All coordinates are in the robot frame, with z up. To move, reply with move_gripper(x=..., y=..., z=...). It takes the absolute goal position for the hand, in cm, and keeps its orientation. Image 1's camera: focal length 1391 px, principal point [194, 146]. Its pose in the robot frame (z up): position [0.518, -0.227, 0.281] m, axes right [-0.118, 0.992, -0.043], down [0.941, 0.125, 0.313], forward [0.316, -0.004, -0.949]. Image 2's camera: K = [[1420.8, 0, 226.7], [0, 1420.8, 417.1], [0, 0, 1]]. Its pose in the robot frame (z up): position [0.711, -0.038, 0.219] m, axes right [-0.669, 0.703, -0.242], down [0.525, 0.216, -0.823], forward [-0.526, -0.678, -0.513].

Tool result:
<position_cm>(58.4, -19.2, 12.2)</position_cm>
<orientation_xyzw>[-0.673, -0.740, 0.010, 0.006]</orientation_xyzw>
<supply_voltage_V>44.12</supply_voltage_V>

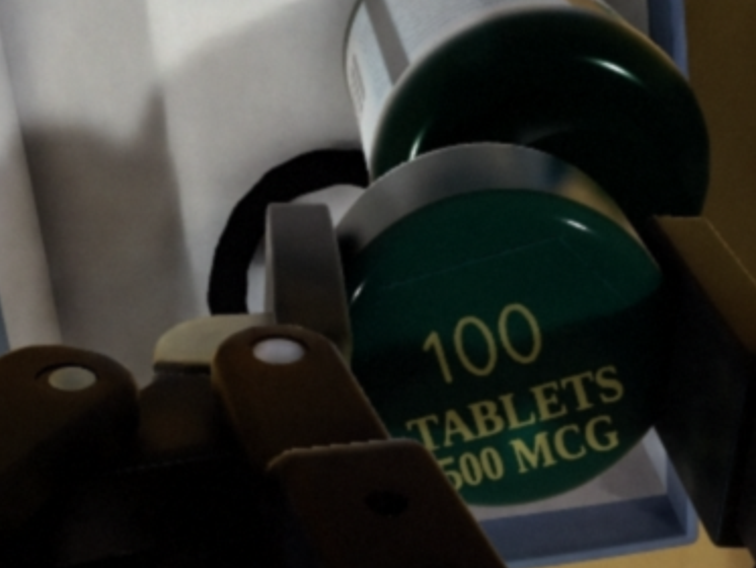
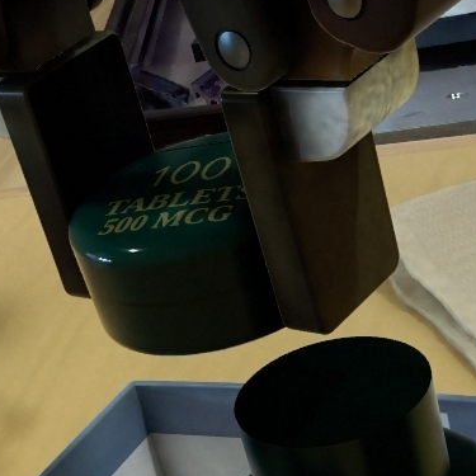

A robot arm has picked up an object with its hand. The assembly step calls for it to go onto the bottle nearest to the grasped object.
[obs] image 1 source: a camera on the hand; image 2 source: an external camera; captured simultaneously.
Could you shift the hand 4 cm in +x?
move_gripper(x=62.4, y=-19.2, z=12.2)

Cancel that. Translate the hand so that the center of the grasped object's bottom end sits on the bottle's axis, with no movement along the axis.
move_gripper(x=58.2, y=-17.6, z=12.2)

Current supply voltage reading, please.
44.12 V
